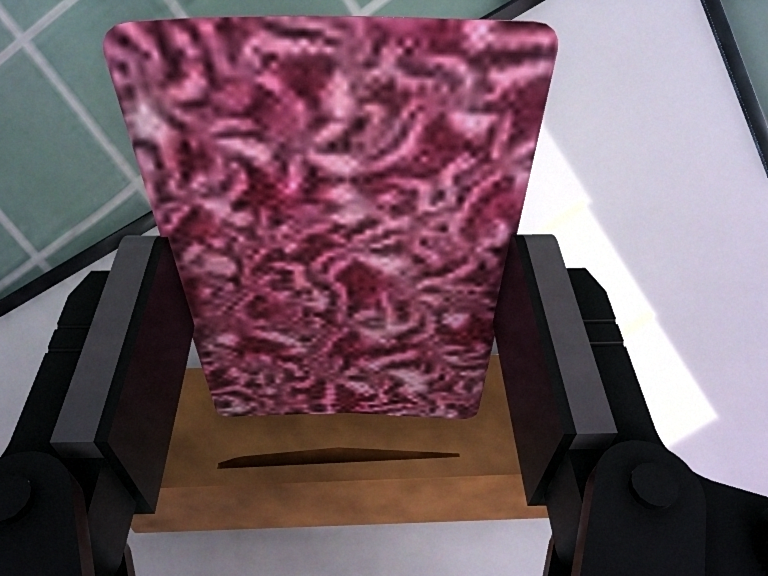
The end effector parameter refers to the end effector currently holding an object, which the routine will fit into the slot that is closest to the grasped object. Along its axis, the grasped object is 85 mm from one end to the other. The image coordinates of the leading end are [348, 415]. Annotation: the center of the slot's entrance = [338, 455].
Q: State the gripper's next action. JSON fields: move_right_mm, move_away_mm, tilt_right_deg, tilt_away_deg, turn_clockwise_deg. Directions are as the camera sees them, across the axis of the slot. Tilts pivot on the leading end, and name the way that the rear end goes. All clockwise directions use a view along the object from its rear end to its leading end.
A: {"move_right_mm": -3.9, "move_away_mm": 1.8, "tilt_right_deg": -4, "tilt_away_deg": 1, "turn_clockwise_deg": 0}

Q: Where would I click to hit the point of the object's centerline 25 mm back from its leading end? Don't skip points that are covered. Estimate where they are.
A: [345, 341]

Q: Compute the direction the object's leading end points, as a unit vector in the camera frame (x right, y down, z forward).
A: [-0.02, 0.71, 0.71]

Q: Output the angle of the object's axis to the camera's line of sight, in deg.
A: 33

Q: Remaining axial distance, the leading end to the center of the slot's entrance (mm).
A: 18 mm

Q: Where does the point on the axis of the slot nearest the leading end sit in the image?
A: [329, 412]

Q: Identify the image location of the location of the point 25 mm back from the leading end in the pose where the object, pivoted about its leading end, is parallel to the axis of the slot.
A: [336, 342]

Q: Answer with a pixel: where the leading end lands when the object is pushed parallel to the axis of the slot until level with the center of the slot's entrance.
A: [355, 458]

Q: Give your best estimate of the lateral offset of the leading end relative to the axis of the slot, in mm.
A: 4
